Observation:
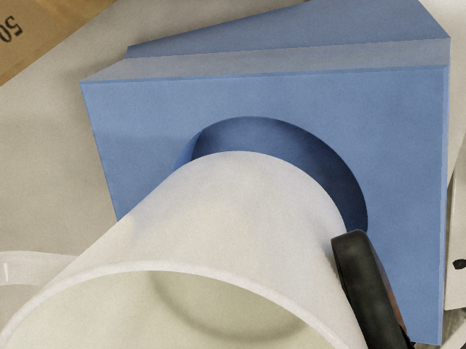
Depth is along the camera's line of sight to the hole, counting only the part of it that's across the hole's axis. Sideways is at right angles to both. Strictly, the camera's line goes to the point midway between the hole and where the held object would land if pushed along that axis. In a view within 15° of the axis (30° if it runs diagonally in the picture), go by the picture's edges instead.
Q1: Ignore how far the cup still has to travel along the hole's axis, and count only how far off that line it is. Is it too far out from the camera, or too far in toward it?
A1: Too far out from the camera, 3.8 mm.
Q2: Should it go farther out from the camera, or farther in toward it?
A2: Farther in toward the camera, 3.8 mm.
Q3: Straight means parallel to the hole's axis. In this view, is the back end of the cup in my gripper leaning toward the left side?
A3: No
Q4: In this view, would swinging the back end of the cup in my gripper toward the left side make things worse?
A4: No
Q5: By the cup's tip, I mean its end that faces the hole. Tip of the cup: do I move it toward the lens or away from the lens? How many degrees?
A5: Toward the lens, 15°
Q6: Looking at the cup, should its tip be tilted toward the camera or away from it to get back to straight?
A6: toward
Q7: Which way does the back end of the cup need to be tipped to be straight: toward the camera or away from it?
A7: The back end needs to be tipped away from the camera.
